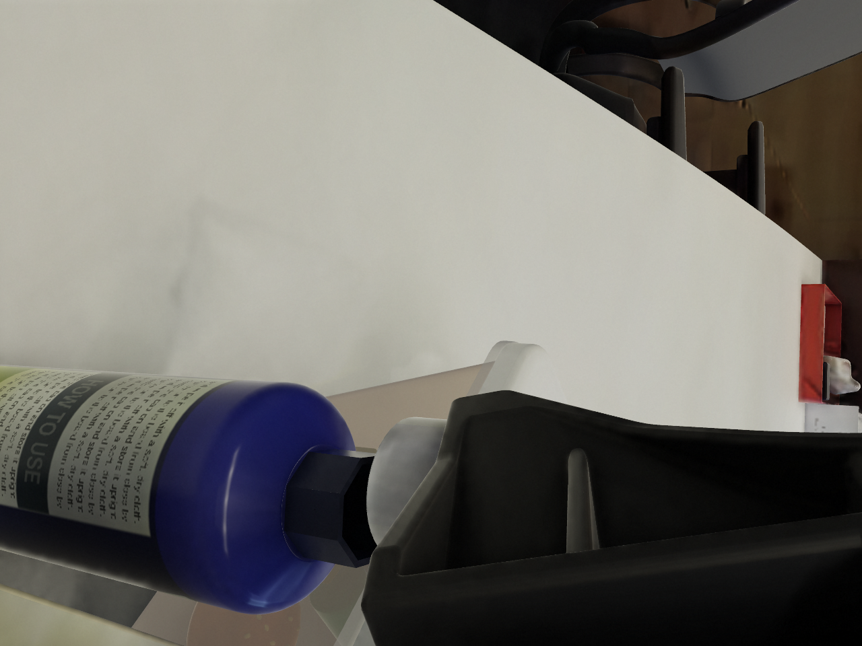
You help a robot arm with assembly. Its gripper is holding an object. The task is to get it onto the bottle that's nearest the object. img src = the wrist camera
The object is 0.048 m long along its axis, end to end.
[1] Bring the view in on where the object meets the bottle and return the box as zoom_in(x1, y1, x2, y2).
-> zoom_in(300, 330, 560, 590)
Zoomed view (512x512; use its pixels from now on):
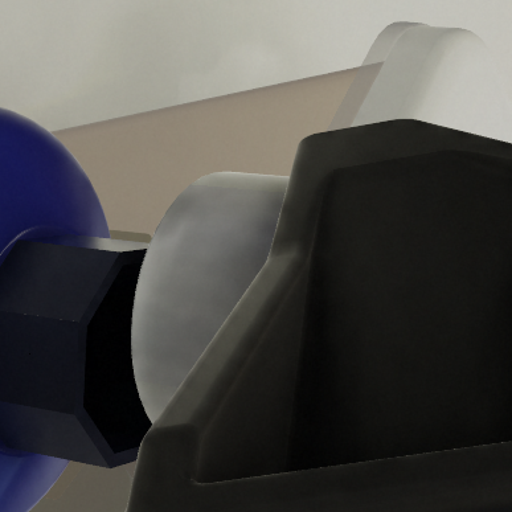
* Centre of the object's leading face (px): (209, 308)
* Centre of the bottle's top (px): (141, 355)
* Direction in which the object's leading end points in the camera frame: [-0.85, -0.02, 0.52]
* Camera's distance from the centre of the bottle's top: 17.7 cm
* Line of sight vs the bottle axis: 55.4 deg
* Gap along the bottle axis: 5.4 mm
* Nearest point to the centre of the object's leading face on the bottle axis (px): (183, 362)
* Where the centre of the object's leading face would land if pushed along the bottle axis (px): (167, 302)

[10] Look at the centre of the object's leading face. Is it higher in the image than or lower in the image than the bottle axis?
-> Higher

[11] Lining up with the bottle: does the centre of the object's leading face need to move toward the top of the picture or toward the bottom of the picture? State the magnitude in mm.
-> Down, 5.8 mm

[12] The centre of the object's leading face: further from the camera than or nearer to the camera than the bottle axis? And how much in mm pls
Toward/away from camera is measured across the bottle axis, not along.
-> Further, 3.4 mm

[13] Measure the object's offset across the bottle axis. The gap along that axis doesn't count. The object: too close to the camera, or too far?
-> Too far
